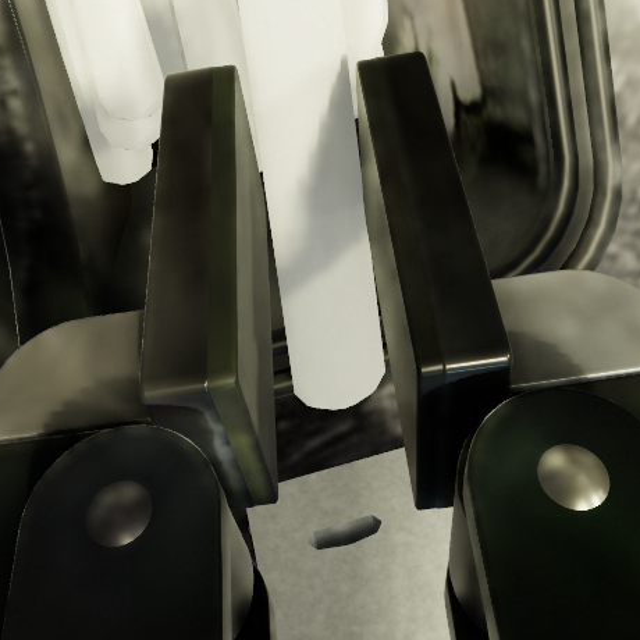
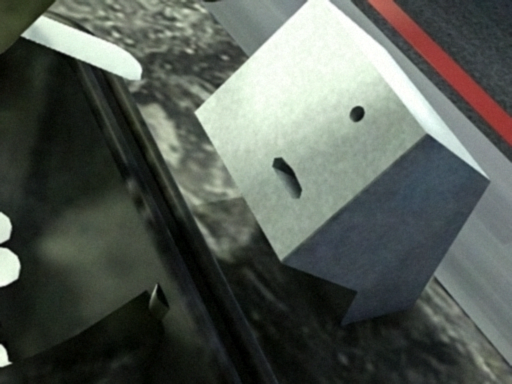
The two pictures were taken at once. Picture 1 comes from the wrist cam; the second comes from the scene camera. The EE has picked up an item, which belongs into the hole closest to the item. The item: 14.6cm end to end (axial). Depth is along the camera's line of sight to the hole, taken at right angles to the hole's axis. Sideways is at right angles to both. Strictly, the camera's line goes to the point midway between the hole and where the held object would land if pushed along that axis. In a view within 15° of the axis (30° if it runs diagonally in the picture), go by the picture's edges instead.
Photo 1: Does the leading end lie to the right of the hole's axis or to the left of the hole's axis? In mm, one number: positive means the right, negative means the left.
4.7
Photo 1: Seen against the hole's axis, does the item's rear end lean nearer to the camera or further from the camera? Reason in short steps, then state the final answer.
Leading end at (344, 403)
50 mm back along its center line: (295, 119)
If it were straight, that would be at (300, 163)
The difference has a component of 47.9 px further from the camera
At about 7.07 px/mm, that's 47.9 / 7.07 = 6.8 mm
Its rear end leans asin(6.8 / 50) = 8° that way, so its leading end points nearer to the camera
Answer: Further
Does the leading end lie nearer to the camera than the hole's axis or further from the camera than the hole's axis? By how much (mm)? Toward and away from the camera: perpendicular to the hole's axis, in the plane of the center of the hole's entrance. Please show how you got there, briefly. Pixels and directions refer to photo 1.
Photo 1: leading end at (344, 403), hole at (345, 533)
Photo 2: leading end at (138, 67), hole at (287, 176)
Let g be the gap along the axis, d the offset away from photo 1's camera, and s the offset to the right in photo 1
s ≈ 4.7 mm
In photo 1 it looks 17.0 mm out along the axis: 0.33 g + 0.94 d - 0.04 s = 17.0
In photo 2 it looks 41.6 mm out along the axis: 0.61 g + 0.38 d + 0.7 s = 41.6
Solving: g = 65.8 mm, d = -4.8 mm
Answer: 4.8 mm nearer
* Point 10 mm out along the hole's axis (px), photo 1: (341, 516)
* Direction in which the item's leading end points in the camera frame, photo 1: [0.13, 0.72, 0.68]
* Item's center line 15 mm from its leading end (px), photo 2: (85, 46)
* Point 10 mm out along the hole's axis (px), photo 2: (268, 166)
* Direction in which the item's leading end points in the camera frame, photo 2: [0.67, 0.19, 0.72]
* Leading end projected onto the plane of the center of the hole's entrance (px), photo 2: (294, 154)
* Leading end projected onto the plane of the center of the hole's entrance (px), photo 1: (372, 552)
